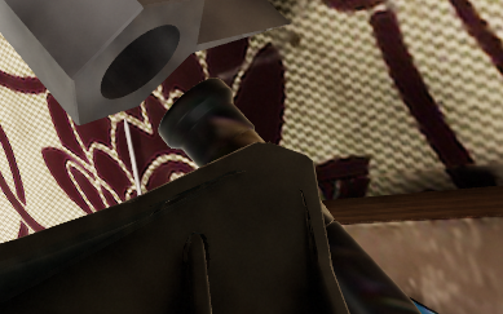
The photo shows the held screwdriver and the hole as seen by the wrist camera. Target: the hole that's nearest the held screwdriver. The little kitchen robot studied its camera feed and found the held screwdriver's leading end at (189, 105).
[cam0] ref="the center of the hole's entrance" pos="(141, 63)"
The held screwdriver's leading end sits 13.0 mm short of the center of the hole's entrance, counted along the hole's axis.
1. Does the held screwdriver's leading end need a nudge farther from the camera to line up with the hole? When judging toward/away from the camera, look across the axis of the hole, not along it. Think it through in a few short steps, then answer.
Leading end at (189, 105), hole at (141, 63)
Gap along the axis ≈ 13.0 mm
Pushed straight in, it lands at (151, 64)
Its miss has a component of 7.8 px farther from the camera
Scale that way ≈ 1.85 px/mm
Offset = 7.8 / 1.85 = 4.2 mm
So: no
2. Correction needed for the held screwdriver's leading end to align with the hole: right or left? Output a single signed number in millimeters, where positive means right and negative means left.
-1.5
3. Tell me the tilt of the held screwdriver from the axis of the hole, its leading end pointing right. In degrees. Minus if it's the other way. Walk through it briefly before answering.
Leading end at (189, 105)
50 mm back along its center line: (354, 287)
If it were straight, that would be at (353, 287)
The difference has a component of 0.6 px right
At about 5.18 px/mm, that's 0.6 / 5.18 = 0.1 mm
Its rear end leans asin(0.1 / 50) = 0° that way
So: 0
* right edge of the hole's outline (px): (178, 29)
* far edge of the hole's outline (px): (154, 77)
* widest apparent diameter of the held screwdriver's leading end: 83 px
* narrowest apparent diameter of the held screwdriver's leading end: 26 px
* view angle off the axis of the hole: 66°
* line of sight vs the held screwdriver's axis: 72°
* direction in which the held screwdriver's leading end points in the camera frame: [-0.64, -0.72, 0.28]
